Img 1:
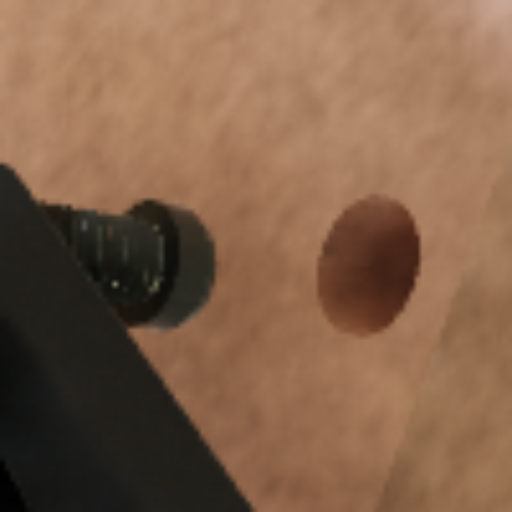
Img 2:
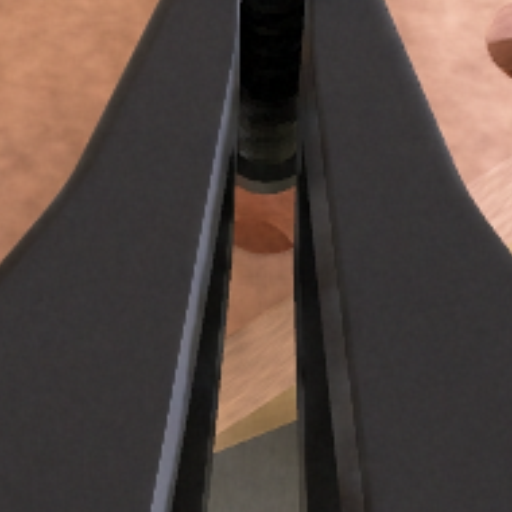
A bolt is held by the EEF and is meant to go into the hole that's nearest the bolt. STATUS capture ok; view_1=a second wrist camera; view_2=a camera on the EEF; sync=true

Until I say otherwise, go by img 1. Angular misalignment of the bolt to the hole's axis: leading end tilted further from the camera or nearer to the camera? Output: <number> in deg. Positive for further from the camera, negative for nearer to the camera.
-3.0
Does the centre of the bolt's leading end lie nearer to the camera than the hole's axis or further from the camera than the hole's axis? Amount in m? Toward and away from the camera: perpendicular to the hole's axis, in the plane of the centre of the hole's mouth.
Nearer, 0.0014 m
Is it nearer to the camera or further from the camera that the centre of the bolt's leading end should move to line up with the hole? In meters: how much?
Further, 0.0014 m
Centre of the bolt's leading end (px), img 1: (189, 271)
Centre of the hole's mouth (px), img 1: (367, 265)
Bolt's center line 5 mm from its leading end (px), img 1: (128, 261)
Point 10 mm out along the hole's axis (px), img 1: (265, 237)
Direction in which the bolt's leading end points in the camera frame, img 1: [0.83, 0.16, 0.53]
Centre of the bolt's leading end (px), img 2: (265, 158)
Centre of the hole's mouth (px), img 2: (264, 205)
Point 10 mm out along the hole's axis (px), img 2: (275, 159)
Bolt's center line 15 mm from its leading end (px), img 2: (269, 73)
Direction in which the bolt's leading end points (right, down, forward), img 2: [0.01, 0.43, 0.90]
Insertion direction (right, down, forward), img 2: [-0.08, 0.44, 0.90]
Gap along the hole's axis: 0.0169 m
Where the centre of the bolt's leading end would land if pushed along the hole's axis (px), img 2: (247, 237)
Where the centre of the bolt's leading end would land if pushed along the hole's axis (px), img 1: (368, 317)
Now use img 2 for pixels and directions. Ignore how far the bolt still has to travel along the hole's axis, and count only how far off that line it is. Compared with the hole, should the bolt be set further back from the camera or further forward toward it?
Further back
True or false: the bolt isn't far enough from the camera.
True
